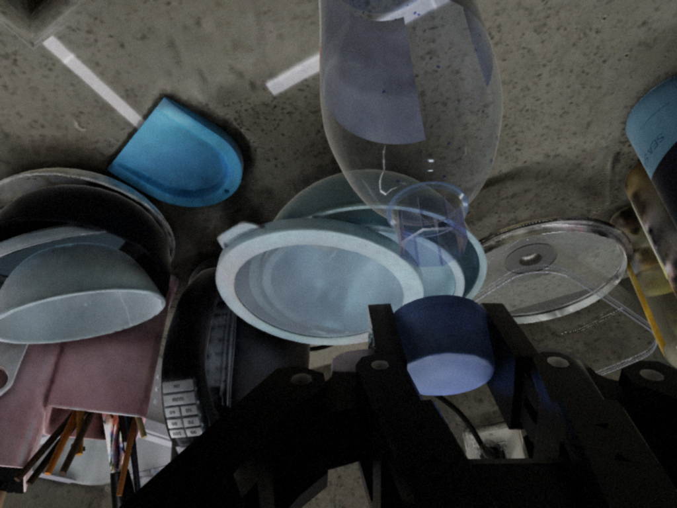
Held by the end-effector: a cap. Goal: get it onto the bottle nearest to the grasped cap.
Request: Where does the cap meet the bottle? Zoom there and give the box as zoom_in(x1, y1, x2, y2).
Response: zoom_in(330, 160, 590, 420)
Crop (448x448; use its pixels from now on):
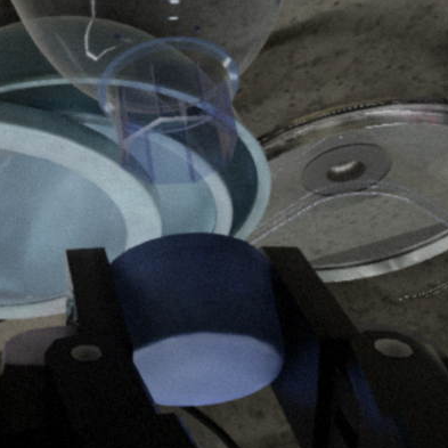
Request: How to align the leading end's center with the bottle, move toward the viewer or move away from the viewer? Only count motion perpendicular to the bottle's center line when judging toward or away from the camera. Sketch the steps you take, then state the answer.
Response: Leading end at [184, 278], bottle at [178, 151]
Gap along the axis ≈ 31.2 mm
Pushed straight on, it lands at [163, 143]
Its miss has a component of 10.7 px toward the viewer
Scale that way ≈ 2.91 px/mm
Offset = 10.7 / 2.91 = 3.7 mm
Final answer: away
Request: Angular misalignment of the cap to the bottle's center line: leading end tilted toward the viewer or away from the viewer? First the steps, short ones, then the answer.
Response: Leading end at [184, 278]
10 mm back along its center line: [191, 327]
If it were straight, that would be at [192, 328]
The difference has a component of 1.2 px toward the viewer
At about 2.49 px/mm, that's 1.2 / 2.49 = 0.5 mm
Its rear end leans asin(0.5 / 10) = 3° that way, so its leading end points away from the viewer
Final answer: away
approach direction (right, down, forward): [-0.02, -0.80, 0.60]
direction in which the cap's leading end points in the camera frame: [0.00, -0.78, 0.63]
